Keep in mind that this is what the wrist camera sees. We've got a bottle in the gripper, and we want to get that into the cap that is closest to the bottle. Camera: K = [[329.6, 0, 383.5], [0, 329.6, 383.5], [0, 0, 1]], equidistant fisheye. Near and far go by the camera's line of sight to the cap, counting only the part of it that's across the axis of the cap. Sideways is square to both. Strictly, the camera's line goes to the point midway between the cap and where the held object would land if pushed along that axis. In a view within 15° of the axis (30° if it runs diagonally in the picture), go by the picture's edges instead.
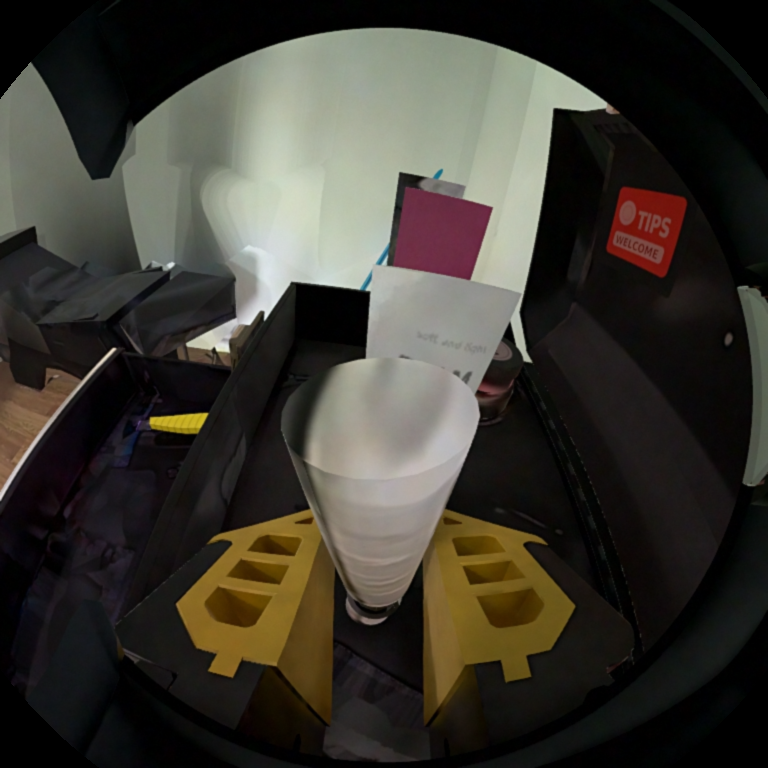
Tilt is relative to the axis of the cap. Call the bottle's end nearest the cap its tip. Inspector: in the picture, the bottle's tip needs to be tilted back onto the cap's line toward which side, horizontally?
Left
